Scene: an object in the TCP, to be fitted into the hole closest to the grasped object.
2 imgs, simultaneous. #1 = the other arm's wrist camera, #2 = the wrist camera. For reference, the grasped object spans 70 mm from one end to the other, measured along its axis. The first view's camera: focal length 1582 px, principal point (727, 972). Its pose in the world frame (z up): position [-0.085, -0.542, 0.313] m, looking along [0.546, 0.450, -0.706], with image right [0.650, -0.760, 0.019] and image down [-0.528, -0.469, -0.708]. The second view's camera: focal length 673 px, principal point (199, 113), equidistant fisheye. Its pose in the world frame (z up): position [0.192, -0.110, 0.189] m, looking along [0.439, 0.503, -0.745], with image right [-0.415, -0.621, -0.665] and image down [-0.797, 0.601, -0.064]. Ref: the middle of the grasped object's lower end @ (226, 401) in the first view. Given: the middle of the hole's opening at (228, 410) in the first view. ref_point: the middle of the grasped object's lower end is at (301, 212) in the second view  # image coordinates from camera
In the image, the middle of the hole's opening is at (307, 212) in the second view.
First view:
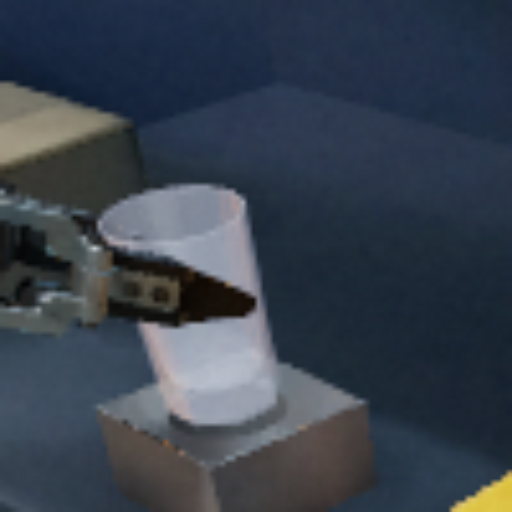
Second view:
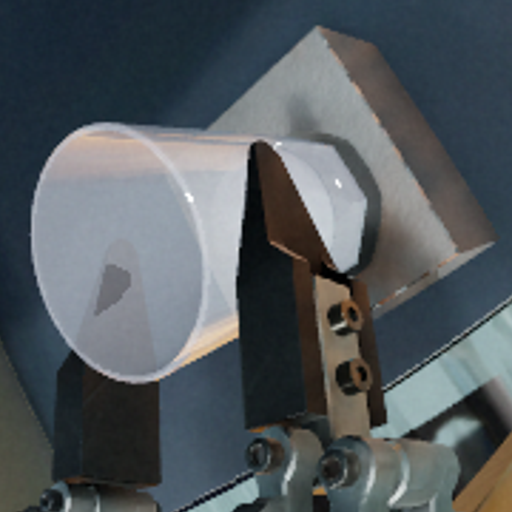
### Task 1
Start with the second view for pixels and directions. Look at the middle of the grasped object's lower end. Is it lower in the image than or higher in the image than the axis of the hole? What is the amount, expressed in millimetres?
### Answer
0 mm

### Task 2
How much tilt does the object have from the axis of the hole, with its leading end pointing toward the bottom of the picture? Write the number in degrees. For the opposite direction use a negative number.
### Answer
-4

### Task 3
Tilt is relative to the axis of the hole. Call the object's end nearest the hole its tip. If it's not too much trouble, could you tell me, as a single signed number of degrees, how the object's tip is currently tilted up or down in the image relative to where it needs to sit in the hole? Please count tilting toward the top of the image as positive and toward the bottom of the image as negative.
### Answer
+4°
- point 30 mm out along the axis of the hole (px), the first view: (212, 333)
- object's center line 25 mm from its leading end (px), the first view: (208, 338)
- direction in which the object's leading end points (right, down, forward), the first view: [0.05, 0.68, 0.73]
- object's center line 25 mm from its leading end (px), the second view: (246, 225)
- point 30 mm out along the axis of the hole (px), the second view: (240, 219)
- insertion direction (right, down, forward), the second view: [0.66, 0.06, 0.74]
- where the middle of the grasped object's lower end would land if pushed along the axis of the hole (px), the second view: (308, 212)
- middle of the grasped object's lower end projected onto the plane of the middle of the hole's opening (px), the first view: (228, 410)

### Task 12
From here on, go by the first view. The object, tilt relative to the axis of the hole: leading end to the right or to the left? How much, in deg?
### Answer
4 degrees right

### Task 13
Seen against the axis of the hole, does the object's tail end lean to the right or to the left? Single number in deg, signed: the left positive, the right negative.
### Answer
+4
